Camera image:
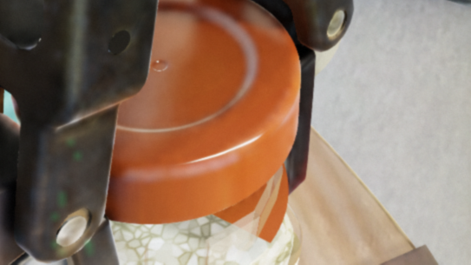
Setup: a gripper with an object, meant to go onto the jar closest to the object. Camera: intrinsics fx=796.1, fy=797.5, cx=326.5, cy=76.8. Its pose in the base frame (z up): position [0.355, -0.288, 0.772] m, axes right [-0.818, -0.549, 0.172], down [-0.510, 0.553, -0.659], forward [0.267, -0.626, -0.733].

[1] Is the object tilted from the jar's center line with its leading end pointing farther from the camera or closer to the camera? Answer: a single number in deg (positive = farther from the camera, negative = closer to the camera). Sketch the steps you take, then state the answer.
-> If it were straight, the object would be seen about 39° from end-on
It's seen about 45° from end-on
Its upper end leans 45 - 39 = 6° farther from the camera, so its leading end points closer to the camera
So: -6
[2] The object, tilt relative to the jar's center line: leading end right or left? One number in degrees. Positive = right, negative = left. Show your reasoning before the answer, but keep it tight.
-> Leading end at x=164, y=115
10 mm back along its center line: x=159, y=71
If it were straight, that would be at x=165, y=75
The difference has a component of 6.3 px left
At about 6.51 px/mm, that's 6.3 / 6.51 = 1.0 mm
Its upper end leans asin(1.0 / 10) = 6° that way, so its leading end points right
So: 6
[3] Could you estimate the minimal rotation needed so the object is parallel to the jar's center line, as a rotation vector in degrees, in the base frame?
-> [-1, -8, 0]
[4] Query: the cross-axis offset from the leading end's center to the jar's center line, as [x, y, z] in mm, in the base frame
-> [-1.8, -0.1, 0.0]
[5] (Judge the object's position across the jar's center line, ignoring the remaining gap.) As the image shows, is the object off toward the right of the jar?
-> No
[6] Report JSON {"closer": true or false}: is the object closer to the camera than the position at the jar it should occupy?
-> {"closer": false}
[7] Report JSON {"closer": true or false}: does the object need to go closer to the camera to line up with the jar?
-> {"closer": true}
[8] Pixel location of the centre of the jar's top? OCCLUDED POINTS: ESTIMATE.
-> x=171, y=151
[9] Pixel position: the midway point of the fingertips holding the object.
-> x=179, y=242
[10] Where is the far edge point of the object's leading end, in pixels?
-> x=169, y=29
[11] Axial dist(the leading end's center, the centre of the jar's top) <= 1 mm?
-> no
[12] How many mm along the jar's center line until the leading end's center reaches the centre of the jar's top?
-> 8.3 mm
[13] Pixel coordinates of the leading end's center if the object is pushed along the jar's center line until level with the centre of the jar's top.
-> x=163, y=145
